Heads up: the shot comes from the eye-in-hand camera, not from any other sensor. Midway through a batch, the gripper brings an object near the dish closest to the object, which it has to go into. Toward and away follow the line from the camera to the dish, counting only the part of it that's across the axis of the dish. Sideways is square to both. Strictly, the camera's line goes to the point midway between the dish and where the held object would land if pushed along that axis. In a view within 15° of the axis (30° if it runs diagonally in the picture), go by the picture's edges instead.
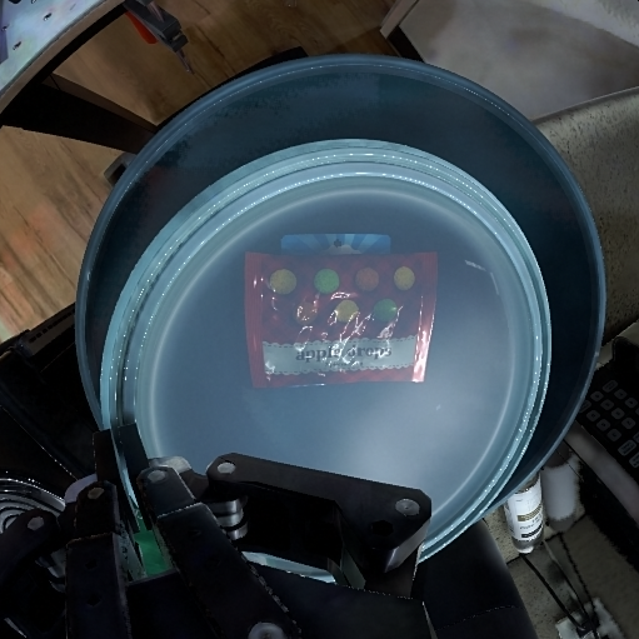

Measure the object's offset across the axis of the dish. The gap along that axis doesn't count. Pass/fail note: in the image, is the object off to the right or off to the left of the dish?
Off to the left

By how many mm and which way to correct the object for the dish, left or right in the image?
16.3 mm right

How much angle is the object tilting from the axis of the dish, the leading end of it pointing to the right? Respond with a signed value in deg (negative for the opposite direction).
-12

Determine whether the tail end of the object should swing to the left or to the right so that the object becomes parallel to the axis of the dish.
left

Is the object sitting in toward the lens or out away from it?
out

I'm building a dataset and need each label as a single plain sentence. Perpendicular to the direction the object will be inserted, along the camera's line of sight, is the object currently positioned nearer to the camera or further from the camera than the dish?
It is positioned further from the camera.

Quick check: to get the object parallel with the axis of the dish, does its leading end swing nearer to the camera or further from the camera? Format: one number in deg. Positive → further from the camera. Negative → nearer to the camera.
-3
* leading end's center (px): (364,418)
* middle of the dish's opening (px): (383,378)
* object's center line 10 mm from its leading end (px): (372,428)
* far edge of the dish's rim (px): (446,530)
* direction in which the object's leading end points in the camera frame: [-0.23, -0.37, 0.90]
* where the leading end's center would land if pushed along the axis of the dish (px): (356,398)
